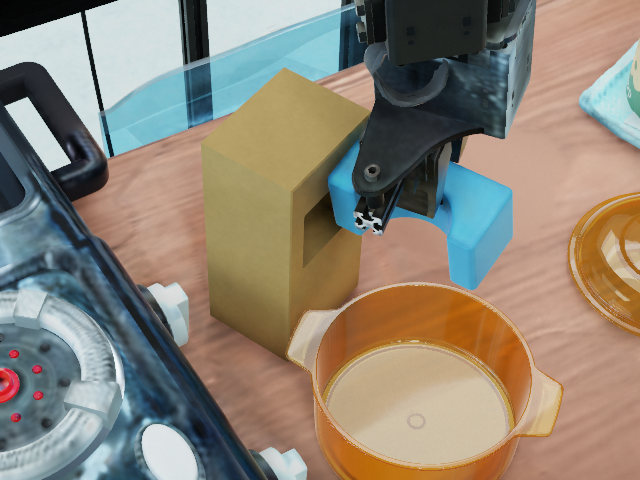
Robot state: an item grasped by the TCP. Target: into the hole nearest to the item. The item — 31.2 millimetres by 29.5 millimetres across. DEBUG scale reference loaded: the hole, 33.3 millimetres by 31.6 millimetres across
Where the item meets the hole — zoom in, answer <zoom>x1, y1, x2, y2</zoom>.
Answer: <zoom>240, 50, 560, 370</zoom>
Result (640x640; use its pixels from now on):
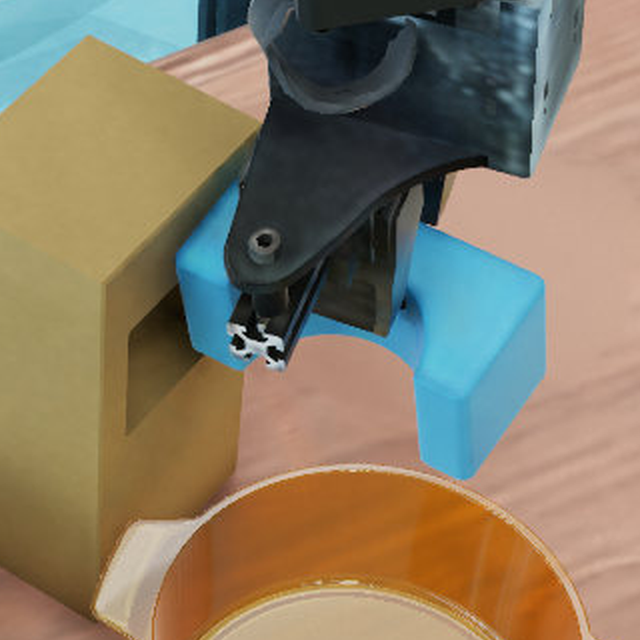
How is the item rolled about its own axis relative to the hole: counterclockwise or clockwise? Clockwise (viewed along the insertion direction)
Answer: counterclockwise
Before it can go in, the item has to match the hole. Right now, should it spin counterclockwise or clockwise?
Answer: clockwise
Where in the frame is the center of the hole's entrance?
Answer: x=176, y=335
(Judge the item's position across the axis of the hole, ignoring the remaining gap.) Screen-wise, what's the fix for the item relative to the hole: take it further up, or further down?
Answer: Take it further down on the screen.
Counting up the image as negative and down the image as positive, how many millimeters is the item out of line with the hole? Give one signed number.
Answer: -19.5 mm
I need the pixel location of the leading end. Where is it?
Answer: x=222, y=248
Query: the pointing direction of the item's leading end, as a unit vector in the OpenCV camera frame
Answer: [-0.82, -0.41, 0.41]
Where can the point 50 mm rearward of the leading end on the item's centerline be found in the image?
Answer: x=442, y=352
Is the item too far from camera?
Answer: No
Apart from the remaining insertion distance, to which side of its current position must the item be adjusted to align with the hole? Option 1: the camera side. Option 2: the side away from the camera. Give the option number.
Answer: 2
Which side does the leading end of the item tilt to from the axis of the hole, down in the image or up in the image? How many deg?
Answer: down, 2 deg
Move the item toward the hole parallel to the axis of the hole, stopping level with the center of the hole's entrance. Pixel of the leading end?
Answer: x=213, y=243
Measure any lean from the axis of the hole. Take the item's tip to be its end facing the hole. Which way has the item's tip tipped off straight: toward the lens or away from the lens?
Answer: Away from the lens, by 3°.
